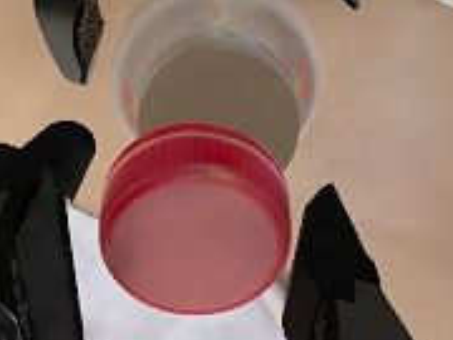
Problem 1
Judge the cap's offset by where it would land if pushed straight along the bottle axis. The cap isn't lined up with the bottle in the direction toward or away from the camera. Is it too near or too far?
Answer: Too far
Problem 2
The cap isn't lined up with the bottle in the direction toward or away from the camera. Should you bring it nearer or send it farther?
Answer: Nearer
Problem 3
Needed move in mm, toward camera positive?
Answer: 13.8 mm
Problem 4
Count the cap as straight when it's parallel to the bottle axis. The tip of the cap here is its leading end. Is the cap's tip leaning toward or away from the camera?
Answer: It's leaning toward the camera.
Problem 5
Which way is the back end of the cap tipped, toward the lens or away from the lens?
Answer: Away from the lens
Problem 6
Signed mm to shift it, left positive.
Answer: -5.7 mm
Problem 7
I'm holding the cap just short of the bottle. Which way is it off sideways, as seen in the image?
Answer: Left.
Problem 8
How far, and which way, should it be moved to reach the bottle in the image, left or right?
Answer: 5.7 mm right
